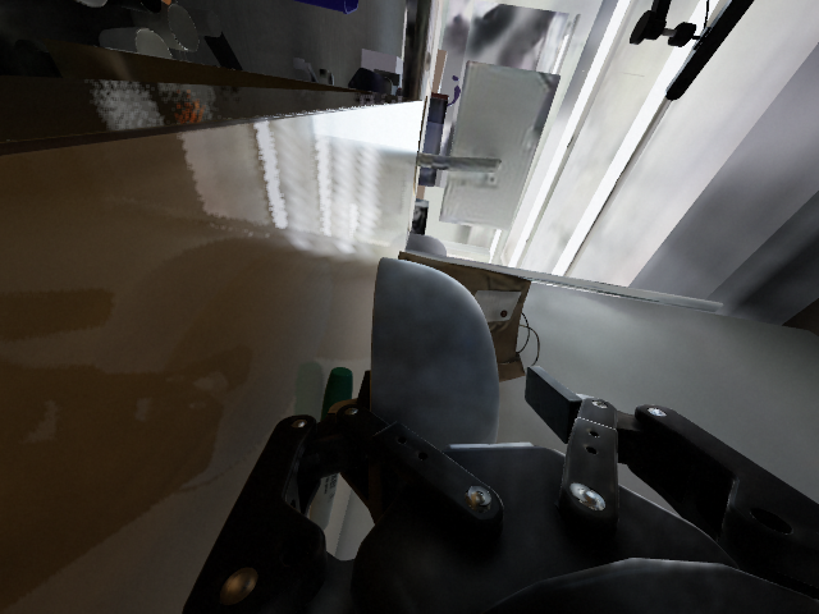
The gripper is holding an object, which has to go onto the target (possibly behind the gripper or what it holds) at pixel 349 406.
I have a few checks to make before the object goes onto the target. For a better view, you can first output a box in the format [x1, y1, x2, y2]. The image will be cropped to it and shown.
[240, 180, 610, 550]
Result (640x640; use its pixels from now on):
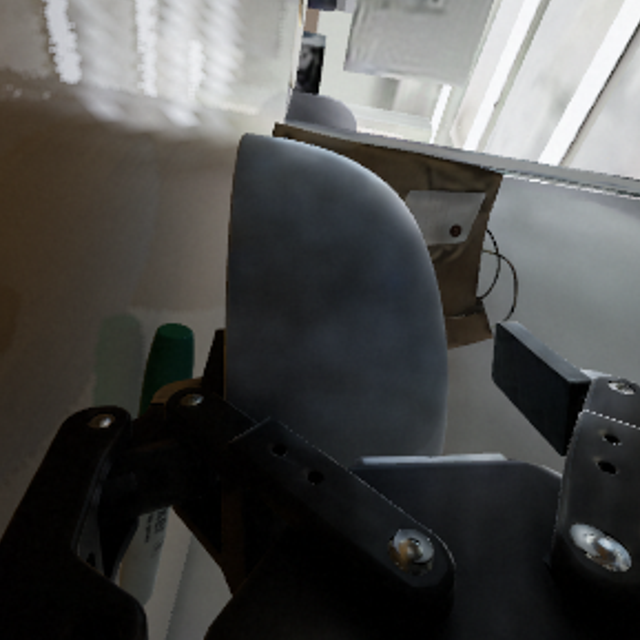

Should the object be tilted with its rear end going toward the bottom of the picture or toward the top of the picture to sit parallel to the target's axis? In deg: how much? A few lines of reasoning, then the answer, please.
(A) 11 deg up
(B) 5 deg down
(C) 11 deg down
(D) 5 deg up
Leading end at [248, 340]
50 mm back along its center line: [363, 339]
If it were straight, that would be at [363, 361]
The difference has a component of 22.3 px toward the top of the picture
At about 2.4 px/mm, that's 22.3 / 2.4 = 9.3 mm
Its rear end leans asin(9.3 / 50) = 11° that way, so its leading end points toward the bottom of the picture
Answer: C

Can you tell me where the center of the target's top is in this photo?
[188, 391]

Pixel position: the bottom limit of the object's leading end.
[243, 589]

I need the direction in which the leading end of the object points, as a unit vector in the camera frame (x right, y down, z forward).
[-1.00, 0.01, -0.03]

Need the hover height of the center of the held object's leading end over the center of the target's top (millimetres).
20.9

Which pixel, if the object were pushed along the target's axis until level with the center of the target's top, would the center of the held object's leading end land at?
[200, 331]

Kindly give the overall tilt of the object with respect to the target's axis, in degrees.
11
